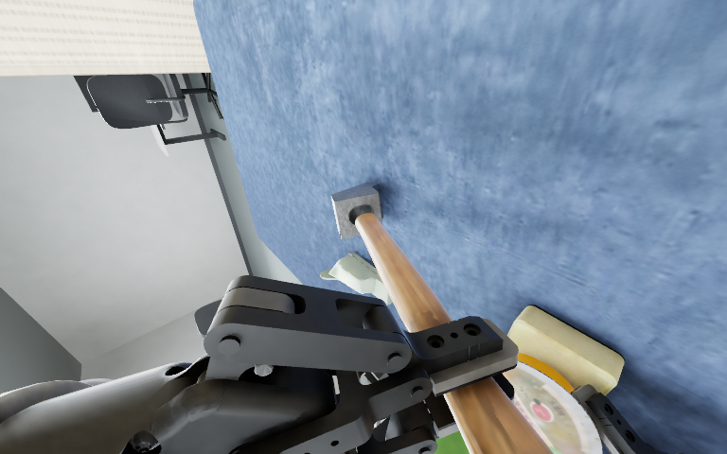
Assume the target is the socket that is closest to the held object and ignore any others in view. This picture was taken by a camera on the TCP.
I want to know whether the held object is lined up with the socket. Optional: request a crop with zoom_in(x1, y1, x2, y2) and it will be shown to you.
zoom_in(310, 190, 410, 290)
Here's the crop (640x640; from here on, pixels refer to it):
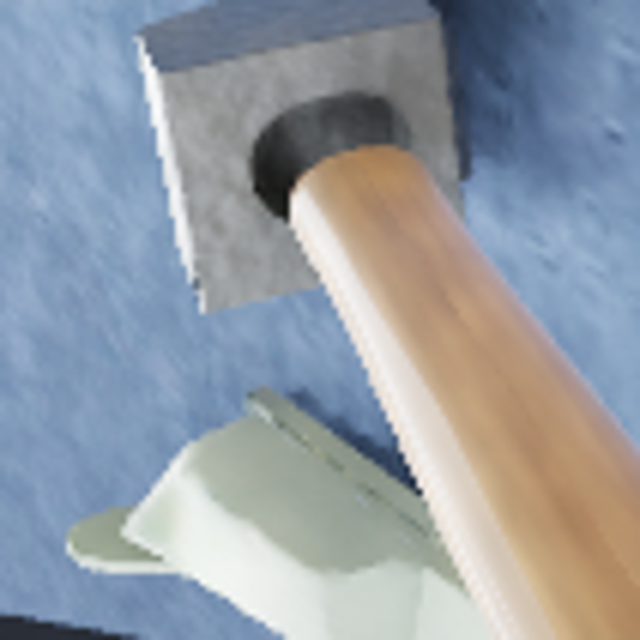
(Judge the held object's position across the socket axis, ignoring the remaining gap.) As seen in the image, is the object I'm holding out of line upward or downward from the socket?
downward
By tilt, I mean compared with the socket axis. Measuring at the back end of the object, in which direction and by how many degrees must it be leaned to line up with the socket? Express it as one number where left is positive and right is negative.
-2°
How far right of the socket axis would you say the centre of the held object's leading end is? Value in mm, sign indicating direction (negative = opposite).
1.4
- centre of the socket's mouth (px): (333, 159)
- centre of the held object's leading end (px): (360, 199)
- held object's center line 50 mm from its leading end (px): (422, 302)
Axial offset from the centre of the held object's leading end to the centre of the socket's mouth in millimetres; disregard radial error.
Hard to tell from this far: probably 0 to 21 mm. A closer look would help.
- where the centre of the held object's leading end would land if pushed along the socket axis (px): (340, 169)
